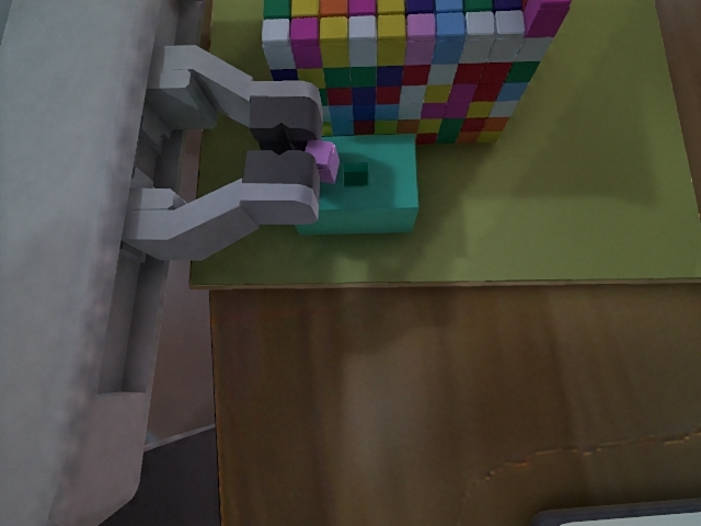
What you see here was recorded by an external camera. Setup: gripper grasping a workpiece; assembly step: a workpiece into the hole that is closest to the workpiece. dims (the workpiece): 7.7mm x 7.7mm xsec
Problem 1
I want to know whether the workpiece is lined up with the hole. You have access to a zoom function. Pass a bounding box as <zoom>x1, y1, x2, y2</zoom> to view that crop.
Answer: <zoom>270, 140, 400, 270</zoom>
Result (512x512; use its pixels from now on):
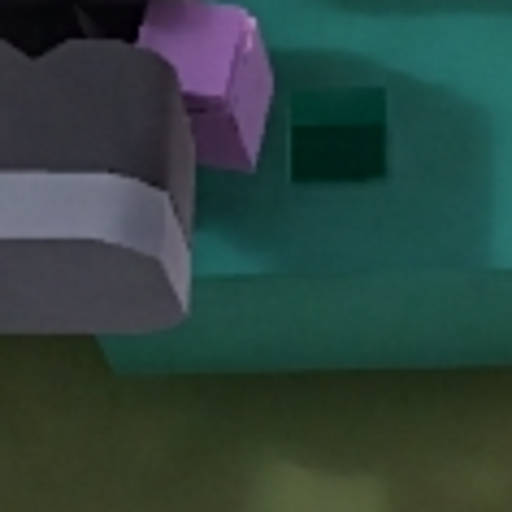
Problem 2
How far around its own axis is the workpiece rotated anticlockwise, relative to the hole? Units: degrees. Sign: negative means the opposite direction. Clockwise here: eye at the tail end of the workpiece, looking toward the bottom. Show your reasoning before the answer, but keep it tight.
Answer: Across its bottom, its midline runs from (166, 113) to (264, 126)
Matched to the hole, that would run from (165, 123) to (265, 116)
So it's rolled about 12° clockwise
So: -12
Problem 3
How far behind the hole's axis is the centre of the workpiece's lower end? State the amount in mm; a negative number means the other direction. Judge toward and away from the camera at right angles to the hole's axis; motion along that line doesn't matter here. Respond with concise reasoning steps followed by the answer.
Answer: Bottom at (215, 120), hole at (336, 134)
Gap along the axis ≈ 12.8 mm
Pushed straight in, it lands at (230, 189)
Its miss has a component of 39.5 px toward the viewer
Scale that way ≈ 11.08 px/mm
Offset = 39.5 / 11.08 = 3.6 mm
So: -3.6
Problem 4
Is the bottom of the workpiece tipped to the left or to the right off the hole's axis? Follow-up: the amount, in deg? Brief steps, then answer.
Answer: Bottom at (215, 120)
10 mm back along its center line: (190, 56)
If it were straight, that would be at (201, 56)
The difference has a component of 10.8 px to the left
At about 14.19 px/mm, that's 10.8 / 14.19 = 0.8 mm
Its tail end leans asin(0.8 / 10) = 5° that way, so its bottom points to the right
So: Right, 5 deg
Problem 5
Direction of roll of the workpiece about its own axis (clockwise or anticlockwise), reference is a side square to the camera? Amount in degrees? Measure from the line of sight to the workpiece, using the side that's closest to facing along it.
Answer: Clockwise, 31 deg
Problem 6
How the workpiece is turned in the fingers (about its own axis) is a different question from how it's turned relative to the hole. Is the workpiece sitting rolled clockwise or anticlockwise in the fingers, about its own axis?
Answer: Clockwise
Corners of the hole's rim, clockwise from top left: (285, 90), (385, 87), (387, 179), (286, 182)
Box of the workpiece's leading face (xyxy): [155, 68, 274, 173]
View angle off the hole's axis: 26 deg
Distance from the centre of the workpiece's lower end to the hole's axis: 10.0 mm
